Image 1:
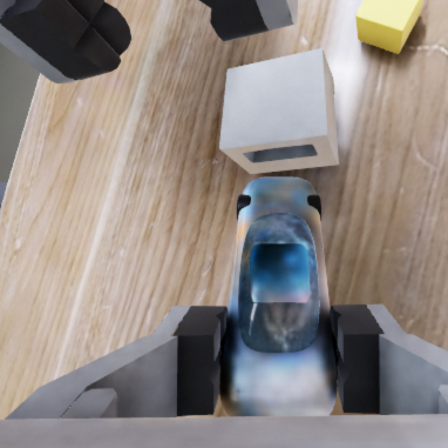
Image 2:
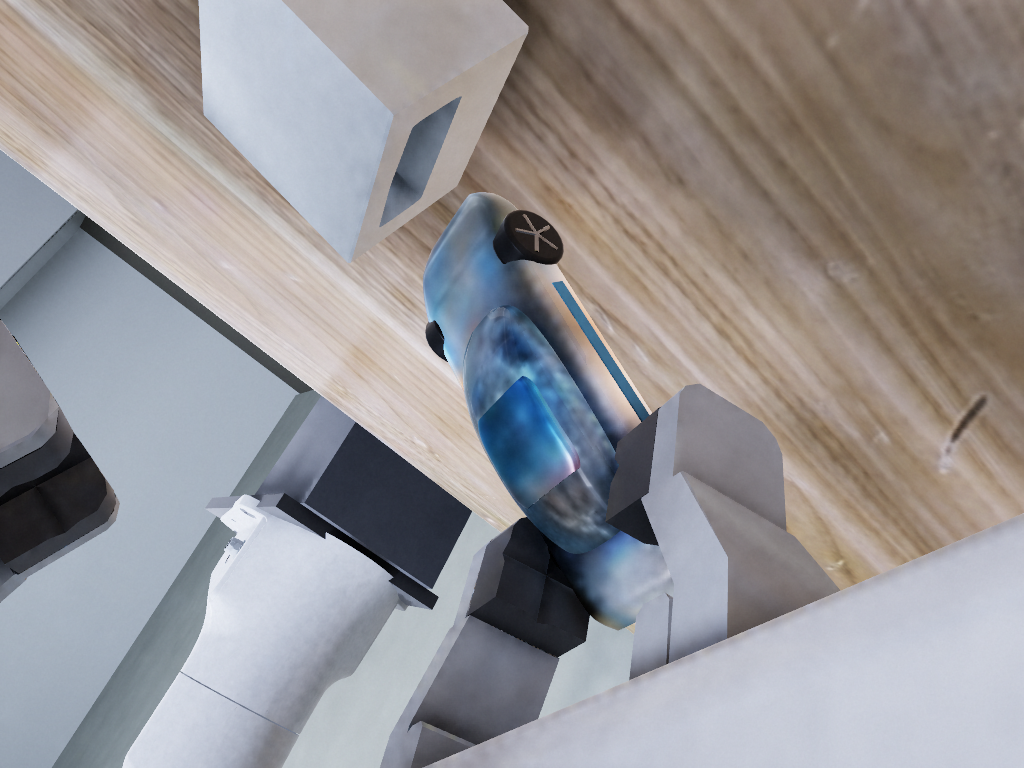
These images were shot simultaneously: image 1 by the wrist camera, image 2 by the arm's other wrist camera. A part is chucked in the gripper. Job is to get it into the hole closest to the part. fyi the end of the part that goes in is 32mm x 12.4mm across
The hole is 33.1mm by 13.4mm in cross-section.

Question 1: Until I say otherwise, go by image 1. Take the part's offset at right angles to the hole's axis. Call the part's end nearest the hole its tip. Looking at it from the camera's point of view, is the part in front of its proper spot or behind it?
front

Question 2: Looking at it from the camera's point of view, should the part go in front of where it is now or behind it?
behind

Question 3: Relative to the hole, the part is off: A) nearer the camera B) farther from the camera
A

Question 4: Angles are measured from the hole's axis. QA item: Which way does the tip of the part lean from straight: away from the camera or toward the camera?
The tip leans 21° away from the camera.

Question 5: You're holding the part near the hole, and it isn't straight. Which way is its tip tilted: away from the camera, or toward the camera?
away

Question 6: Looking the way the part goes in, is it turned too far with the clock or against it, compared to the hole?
With it

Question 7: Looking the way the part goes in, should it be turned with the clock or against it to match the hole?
Against it

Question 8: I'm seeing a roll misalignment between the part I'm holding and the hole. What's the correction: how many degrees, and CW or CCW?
18° CCW
